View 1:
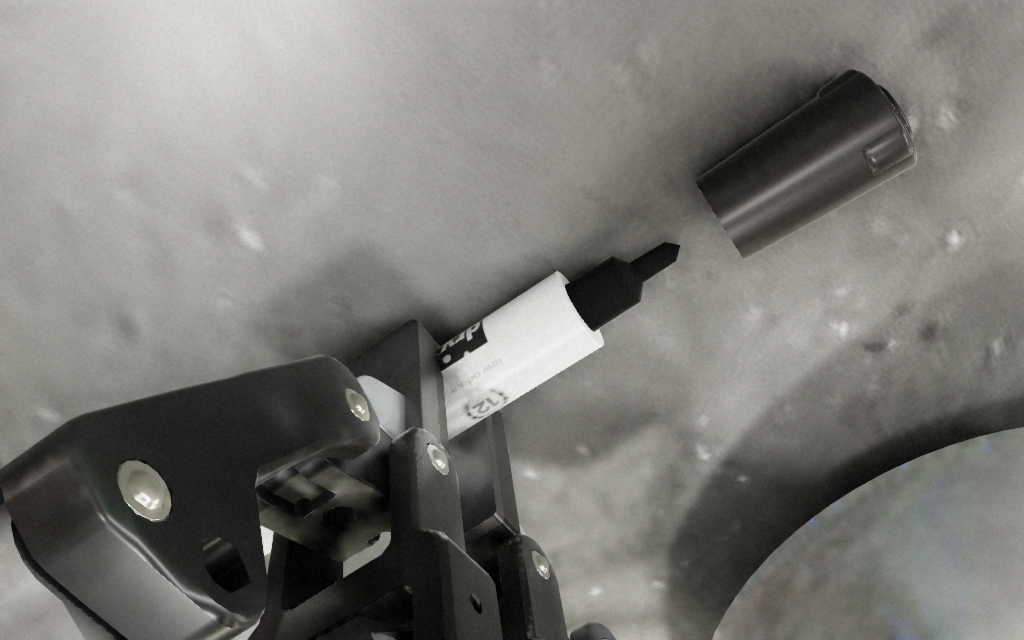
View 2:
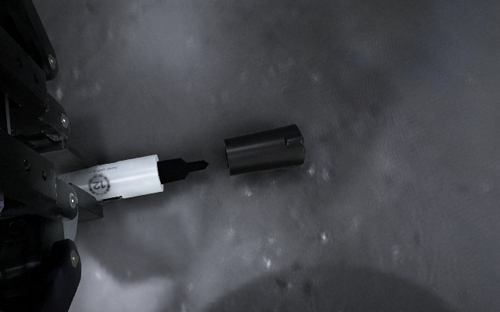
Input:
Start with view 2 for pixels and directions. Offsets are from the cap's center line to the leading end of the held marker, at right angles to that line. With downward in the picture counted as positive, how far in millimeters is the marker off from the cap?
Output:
+1.2 mm

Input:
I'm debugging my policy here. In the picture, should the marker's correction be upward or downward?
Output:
Upward

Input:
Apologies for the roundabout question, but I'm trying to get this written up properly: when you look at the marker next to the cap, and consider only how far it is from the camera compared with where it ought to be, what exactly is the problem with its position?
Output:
It's too far from the camera

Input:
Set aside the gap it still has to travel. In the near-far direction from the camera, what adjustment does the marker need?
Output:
Move it nearer the camera.

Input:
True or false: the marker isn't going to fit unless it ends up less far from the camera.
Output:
True
